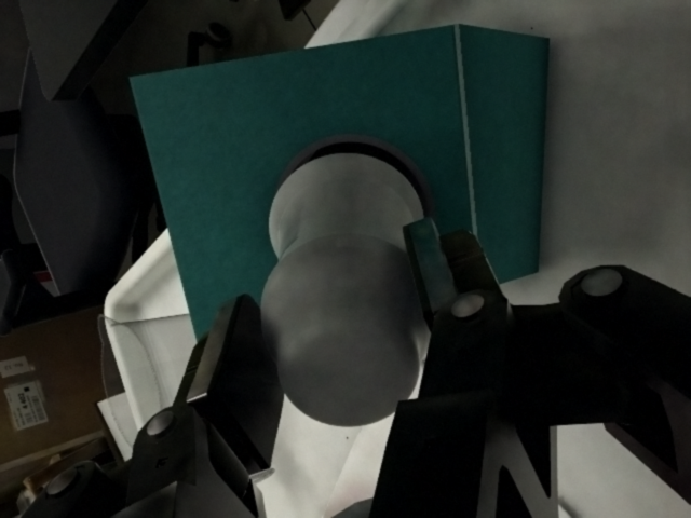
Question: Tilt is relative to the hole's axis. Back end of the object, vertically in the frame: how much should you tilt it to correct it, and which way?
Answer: 7.2°, up
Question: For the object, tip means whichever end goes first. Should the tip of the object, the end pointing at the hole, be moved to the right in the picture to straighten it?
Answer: Yes
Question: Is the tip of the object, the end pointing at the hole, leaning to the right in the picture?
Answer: No
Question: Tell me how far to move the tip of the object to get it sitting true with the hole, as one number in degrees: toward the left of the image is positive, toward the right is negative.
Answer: -11.9°
